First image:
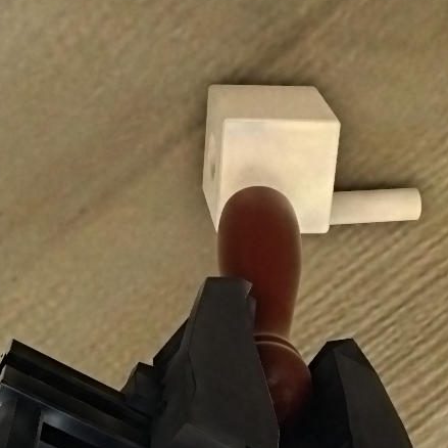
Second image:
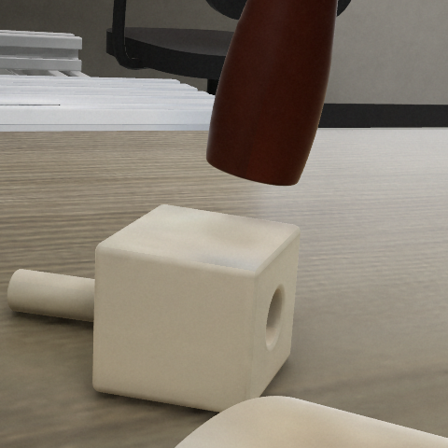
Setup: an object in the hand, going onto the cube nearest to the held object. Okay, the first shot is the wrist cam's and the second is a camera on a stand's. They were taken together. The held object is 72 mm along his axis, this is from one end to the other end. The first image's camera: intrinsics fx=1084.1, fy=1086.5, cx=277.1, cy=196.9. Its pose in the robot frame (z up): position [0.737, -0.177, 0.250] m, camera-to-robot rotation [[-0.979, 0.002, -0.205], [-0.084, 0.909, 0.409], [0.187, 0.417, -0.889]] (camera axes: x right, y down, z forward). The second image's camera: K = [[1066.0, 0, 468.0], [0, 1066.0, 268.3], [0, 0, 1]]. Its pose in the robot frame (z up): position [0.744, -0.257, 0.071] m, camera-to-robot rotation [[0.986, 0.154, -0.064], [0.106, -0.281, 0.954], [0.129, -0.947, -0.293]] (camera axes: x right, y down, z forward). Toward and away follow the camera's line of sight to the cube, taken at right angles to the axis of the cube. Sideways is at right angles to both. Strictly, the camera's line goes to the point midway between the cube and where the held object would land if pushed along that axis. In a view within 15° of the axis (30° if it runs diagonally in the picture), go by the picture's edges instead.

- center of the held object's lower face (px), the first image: [258, 216]
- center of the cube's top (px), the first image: [278, 180]
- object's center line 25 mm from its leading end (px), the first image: [260, 275]
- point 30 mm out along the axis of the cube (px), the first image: [304, 235]
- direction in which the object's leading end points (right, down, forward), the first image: [-0.03, -0.48, 0.87]
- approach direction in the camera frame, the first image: [-0.19, -0.42, 0.89]
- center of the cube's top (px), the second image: [205, 231]
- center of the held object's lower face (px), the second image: [251, 172]
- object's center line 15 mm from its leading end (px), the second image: [271, 93]
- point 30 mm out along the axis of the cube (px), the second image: [214, 68]
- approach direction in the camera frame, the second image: [-0.13, 0.95, 0.29]
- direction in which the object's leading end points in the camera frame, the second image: [-0.28, 0.93, 0.22]
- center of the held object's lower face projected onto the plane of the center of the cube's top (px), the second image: [247, 231]
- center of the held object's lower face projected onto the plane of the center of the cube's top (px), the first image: [250, 196]
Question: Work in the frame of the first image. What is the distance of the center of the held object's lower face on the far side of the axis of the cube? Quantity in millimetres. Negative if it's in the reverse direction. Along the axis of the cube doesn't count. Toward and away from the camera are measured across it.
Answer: 0.9
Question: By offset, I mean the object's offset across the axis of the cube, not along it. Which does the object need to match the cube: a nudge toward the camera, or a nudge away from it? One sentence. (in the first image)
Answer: It needs a nudge toward the camera.
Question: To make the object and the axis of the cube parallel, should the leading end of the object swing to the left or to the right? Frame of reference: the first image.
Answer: left
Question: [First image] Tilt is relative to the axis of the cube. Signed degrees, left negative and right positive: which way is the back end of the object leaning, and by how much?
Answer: -10°
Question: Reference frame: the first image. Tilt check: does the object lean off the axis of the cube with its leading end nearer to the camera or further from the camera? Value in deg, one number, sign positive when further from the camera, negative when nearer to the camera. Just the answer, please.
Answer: 0
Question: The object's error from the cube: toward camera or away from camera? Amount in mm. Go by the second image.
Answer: Away from camera, 2.1 mm.
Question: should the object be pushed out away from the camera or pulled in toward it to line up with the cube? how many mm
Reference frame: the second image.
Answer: pulled in toward the camera, 2.1 mm
